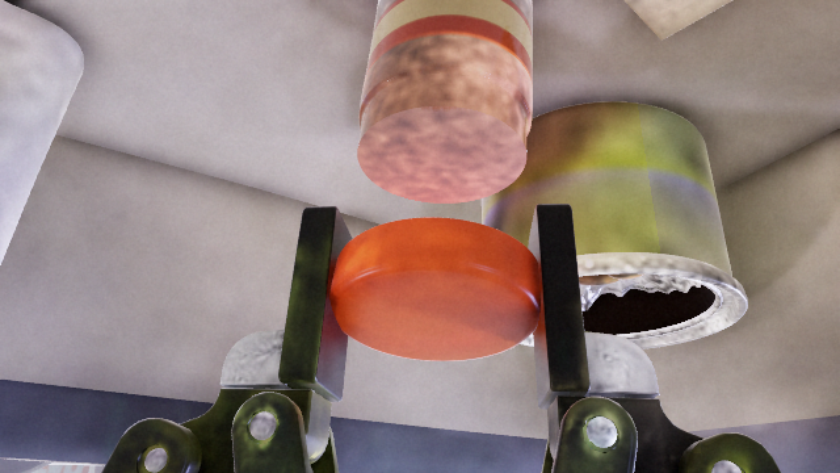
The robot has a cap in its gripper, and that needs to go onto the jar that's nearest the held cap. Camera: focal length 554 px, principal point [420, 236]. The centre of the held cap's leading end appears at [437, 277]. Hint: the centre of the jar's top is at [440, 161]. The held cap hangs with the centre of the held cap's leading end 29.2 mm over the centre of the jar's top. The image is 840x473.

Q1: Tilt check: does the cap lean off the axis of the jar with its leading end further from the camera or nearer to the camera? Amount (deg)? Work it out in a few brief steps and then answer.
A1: If it were straight, the cap would be seen about 68° from end-on
It's seen about 59° from end-on
Its rear end leans 68 - 59 = 9° nearer to the camera, so its leading end points further from the camera
=> 9° further
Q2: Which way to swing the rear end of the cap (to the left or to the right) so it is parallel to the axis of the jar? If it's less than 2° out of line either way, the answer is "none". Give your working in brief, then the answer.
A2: Leading end at [437, 277]
10 mm back along its center line: [434, 320]
If it were straight, that would be at [435, 323]
The difference has a component of 0.4 px to the left
At about 4.93 px/mm, that's 0.4 / 4.93 = 0.1 mm
Its rear end leans asin(0.1 / 10) = 1° that way, so its leading end points to the right
=> none
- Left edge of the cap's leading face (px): [335, 272]
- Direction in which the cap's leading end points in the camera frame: [0.06, -0.82, 0.58]
